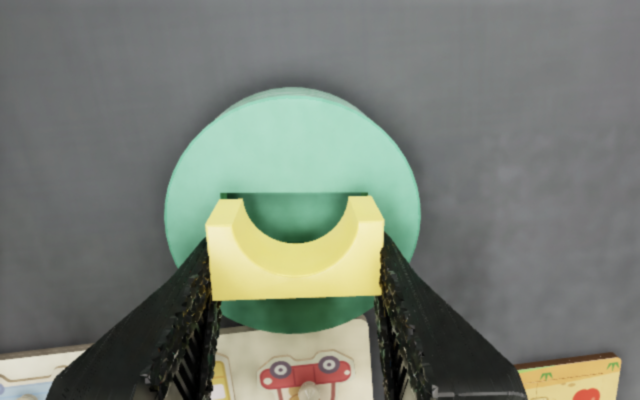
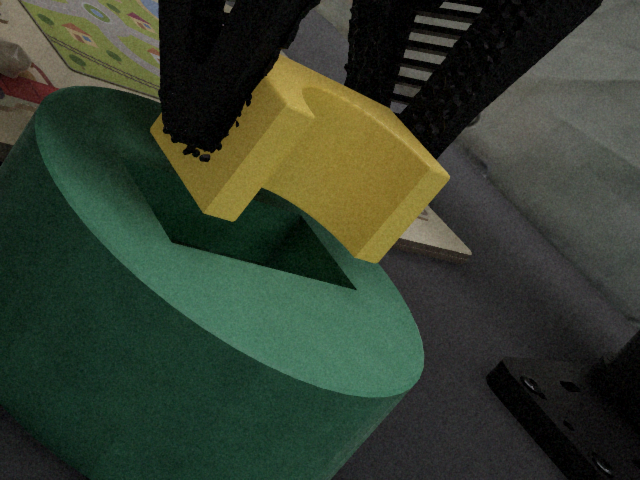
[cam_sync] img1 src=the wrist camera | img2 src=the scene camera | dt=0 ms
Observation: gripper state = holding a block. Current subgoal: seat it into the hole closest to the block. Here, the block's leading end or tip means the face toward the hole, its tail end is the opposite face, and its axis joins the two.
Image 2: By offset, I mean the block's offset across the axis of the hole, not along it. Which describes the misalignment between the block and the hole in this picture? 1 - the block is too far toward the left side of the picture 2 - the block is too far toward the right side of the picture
2

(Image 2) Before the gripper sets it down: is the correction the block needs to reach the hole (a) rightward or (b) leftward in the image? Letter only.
b

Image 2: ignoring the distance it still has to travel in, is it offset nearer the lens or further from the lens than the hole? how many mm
nearer the lens, 1.8 mm

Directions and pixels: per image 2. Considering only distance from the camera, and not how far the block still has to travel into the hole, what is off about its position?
It is too close to the camera

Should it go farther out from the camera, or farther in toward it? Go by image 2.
Farther out from the camera, 1.8 mm.
